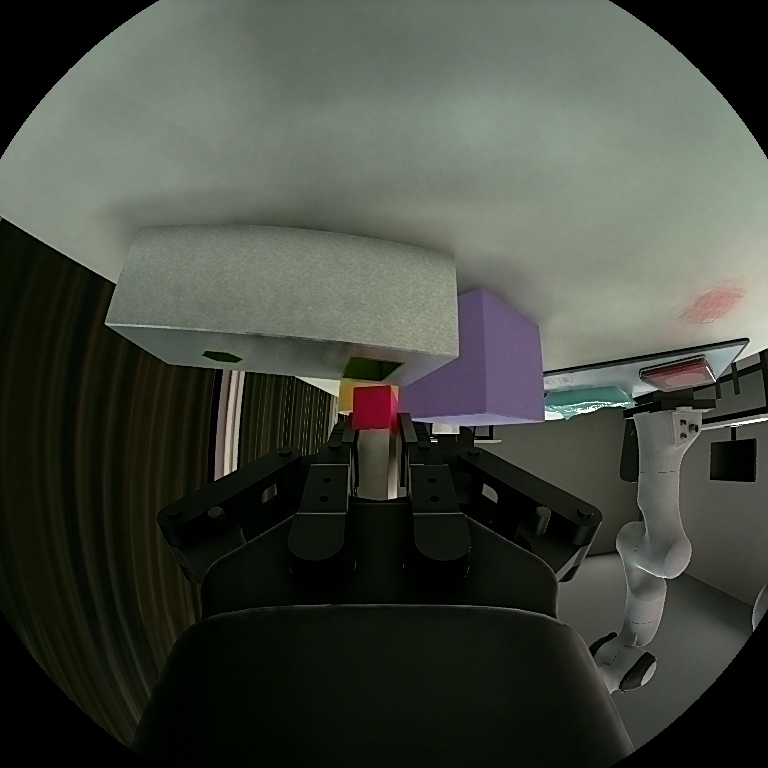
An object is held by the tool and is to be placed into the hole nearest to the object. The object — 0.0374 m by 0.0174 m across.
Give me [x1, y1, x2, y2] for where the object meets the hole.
[290, 310, 500, 520]
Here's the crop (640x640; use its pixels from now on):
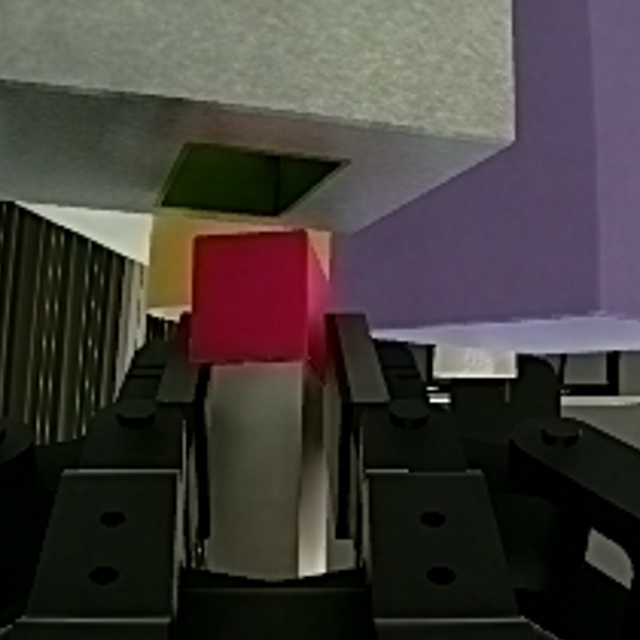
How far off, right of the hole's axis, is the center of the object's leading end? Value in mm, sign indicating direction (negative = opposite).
5.6
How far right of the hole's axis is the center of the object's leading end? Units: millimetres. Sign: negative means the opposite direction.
5.6
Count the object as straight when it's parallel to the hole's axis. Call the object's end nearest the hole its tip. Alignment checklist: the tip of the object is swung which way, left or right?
left
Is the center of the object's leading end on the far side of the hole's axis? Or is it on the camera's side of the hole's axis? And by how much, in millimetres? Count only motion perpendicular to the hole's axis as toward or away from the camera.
far side, 10.9 mm
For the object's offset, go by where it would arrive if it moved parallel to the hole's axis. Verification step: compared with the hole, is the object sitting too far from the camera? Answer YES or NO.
YES
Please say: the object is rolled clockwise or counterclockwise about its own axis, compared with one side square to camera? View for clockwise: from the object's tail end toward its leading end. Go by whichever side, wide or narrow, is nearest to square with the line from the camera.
counterclockwise
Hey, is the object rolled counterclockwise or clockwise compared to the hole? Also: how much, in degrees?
counterclockwise, 23°
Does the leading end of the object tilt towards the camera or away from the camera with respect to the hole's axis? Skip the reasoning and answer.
away
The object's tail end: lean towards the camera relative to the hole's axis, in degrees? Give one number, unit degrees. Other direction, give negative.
9
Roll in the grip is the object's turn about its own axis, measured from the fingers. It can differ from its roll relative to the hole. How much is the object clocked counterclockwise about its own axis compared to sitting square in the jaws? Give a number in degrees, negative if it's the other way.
10
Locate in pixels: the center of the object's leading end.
(270, 267)
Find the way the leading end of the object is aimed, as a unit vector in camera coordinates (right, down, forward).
[-0.01, -0.94, 0.33]
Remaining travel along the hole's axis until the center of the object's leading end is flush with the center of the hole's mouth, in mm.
11.0 mm
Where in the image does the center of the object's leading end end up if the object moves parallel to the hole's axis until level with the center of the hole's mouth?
(273, 203)
